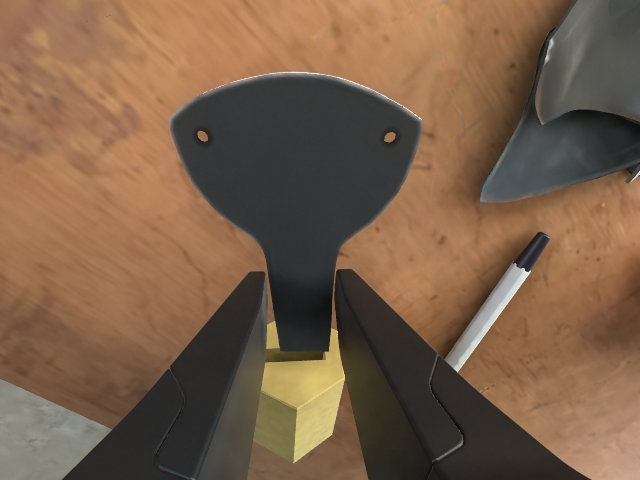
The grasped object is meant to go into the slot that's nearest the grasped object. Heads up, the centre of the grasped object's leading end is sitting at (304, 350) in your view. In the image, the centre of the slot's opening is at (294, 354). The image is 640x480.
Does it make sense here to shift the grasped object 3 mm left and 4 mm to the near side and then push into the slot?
No. That move goes the wrong way. Swing the grasped object's back end 5° right and 7° to the near side, pivoting on its leading end. Twist it 6° counterclockwise, as seen from its back end. Move the grasped object 3 mm left and 4 mm to the far side. Then push it straight in.

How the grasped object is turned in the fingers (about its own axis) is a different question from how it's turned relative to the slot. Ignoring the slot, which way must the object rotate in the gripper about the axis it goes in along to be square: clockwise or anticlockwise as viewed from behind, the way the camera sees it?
anticlockwise

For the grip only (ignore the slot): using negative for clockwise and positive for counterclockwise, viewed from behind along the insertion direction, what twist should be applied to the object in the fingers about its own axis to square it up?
6°
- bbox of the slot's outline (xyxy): [263, 346, 325, 362]
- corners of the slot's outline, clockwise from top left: (263, 348), (324, 346), (325, 359), (263, 362)
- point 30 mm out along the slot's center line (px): (297, 290)
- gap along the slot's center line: 9 mm
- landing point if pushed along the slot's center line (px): (303, 367)
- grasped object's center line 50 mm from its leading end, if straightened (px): (315, 207)
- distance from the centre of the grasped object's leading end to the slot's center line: 5 mm
